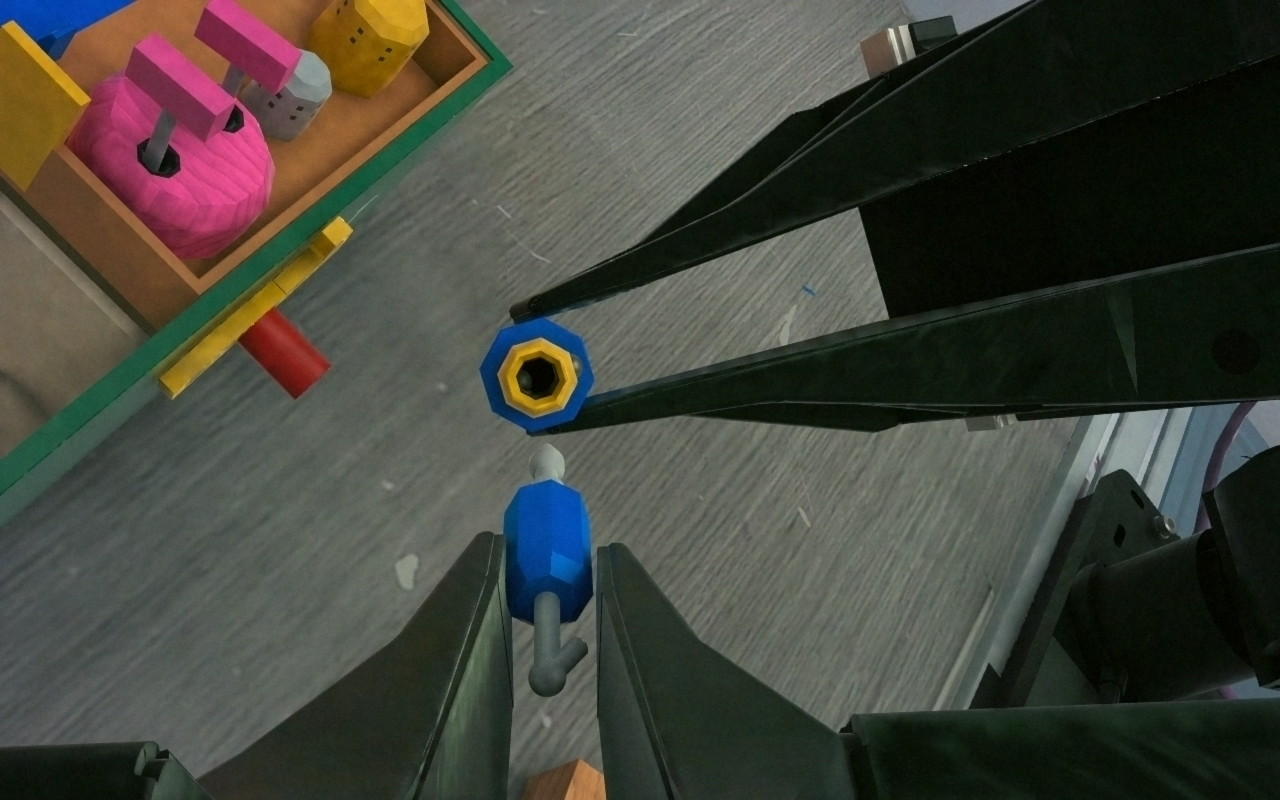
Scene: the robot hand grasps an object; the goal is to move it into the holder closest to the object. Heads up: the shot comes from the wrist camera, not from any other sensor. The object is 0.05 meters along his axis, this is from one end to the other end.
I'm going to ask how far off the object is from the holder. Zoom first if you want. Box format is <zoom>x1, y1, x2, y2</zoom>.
<zoom>370, 240, 720, 590</zoom>
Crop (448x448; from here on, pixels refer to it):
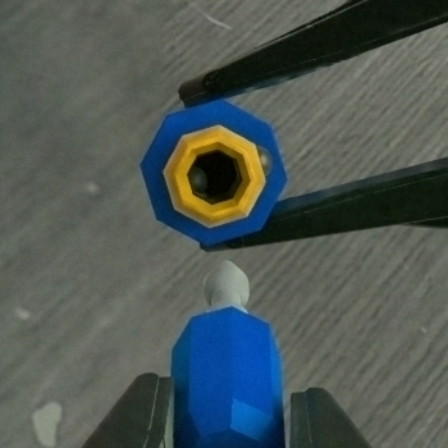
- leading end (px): (225, 267)
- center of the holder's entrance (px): (214, 176)
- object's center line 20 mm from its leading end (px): (226, 369)
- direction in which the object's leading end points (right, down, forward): [-0.06, -0.42, 0.91]
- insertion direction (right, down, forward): [-0.06, -0.08, 1.00]
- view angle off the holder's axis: 4°
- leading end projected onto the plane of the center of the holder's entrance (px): (227, 240)

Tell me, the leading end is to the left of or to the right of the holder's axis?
right

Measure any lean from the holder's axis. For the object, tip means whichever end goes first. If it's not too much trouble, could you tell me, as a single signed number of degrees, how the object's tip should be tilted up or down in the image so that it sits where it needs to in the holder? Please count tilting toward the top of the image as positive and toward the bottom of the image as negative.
-20°

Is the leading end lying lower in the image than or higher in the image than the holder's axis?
lower

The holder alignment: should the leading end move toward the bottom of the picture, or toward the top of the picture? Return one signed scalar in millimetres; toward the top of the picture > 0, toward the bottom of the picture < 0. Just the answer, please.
+7.2
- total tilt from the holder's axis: 20°
